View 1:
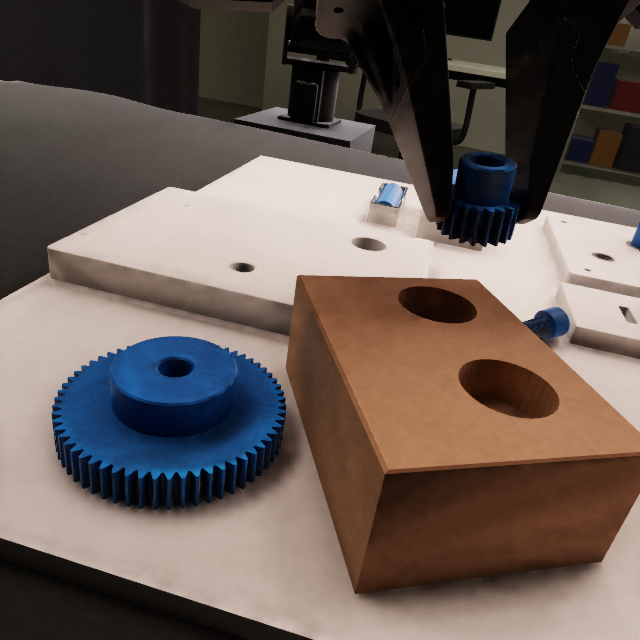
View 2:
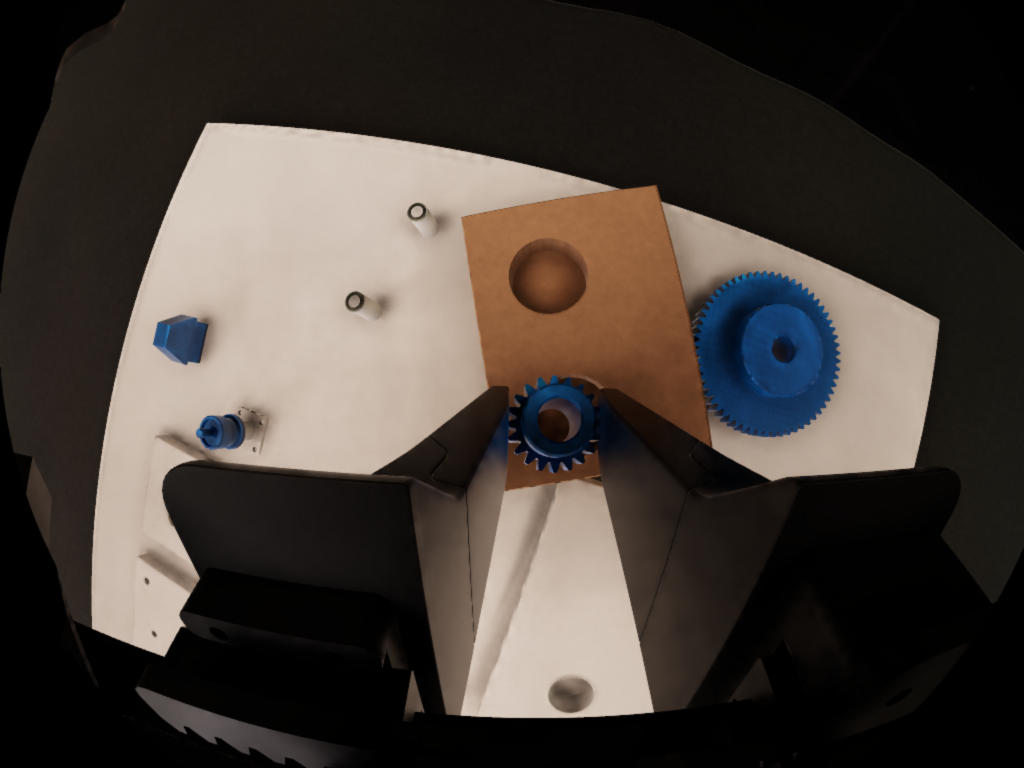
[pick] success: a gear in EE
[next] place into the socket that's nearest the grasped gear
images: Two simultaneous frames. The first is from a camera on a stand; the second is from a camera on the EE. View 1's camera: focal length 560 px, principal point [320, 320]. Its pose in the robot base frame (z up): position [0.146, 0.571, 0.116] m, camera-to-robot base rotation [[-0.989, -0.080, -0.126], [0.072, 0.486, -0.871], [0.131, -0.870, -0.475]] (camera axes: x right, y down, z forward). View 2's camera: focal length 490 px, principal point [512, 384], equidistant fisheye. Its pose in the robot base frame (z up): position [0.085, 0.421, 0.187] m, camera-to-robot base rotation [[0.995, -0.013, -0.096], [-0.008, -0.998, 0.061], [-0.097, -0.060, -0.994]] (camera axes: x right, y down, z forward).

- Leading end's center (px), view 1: [473, 229]
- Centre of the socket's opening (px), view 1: [437, 303]
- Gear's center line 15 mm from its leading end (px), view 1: [484, 180]
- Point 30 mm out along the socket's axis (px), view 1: [461, 209]
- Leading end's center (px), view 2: [551, 427]
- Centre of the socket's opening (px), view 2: [573, 415]
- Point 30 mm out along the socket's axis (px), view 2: [577, 416]
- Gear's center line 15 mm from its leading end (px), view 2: [556, 421]
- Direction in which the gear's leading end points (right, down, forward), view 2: [0.00, 0.16, 0.99]
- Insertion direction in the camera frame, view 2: [0.10, 0.06, 0.99]
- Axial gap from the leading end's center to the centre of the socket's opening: 23.9 mm
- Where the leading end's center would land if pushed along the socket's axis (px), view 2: [552, 424]
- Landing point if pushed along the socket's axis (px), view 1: [453, 301]
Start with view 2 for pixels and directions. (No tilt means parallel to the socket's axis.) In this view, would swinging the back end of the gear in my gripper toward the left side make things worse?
No
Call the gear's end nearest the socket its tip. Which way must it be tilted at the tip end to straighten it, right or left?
right
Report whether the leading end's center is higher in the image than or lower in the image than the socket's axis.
Lower
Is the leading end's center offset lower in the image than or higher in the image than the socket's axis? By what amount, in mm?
2.6 mm lower
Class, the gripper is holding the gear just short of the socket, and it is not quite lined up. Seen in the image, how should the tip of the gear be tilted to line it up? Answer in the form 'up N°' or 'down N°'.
up 5.9°
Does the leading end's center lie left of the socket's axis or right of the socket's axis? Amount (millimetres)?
6.1 mm left
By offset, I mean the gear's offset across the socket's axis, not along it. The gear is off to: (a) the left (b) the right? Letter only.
a
